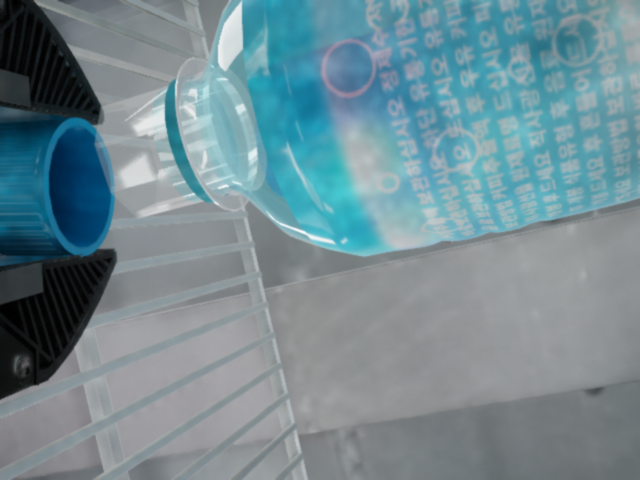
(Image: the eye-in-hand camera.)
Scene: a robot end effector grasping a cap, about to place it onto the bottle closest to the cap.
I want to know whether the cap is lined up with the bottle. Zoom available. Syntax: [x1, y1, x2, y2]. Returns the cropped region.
[0, 20, 300, 320]
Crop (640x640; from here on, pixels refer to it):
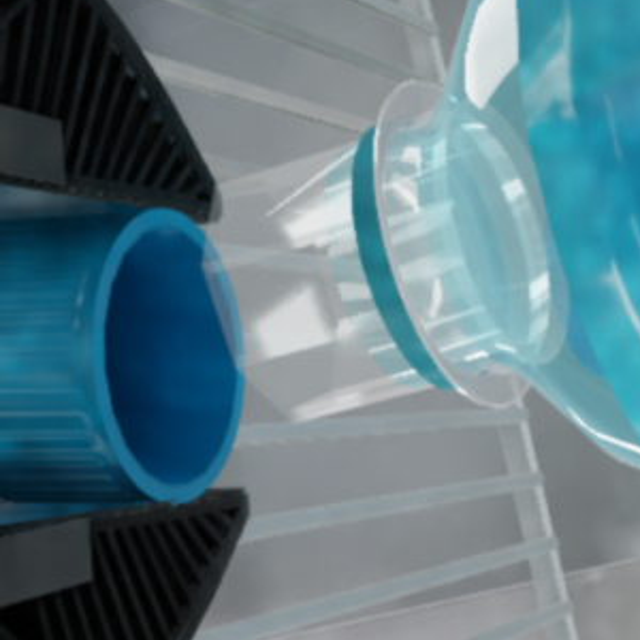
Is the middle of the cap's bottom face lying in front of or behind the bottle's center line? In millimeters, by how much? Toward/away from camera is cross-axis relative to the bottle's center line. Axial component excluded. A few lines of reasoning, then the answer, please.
Leading end at x=176, y=357, bottle at x=278, y=299
Gap along the axis ≈ 16.2 mm
Pushed straight on, it lands at x=307, y=320
Its miss has a component of 21.6 px away from the viewer
Scale that way ≈ 4.74 px/mm
Offset = 21.6 / 4.74 = 4.6 mm
Final answer: Behind, 4.6 mm
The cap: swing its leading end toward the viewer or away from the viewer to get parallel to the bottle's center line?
Toward
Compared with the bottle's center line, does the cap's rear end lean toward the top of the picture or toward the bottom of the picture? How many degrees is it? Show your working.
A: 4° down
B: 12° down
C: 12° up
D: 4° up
Leading end at x=176, y=357
20 mm back along its center line: x=8, y=363
If it were straight, that would be at x=24, y=400
The difference has a component of 40.0 px toward the top of the picture
At about 9.24 px/mm, that's 40.0 / 9.24 = 4.3 mm
Its rear end leans asin(4.3 / 20) = 12° that way, so its leading end points toward the bottom of the picture
Final answer: C
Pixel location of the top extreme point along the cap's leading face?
x=157, y=206
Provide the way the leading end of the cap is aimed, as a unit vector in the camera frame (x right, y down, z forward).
[0.98, -0.02, -0.20]
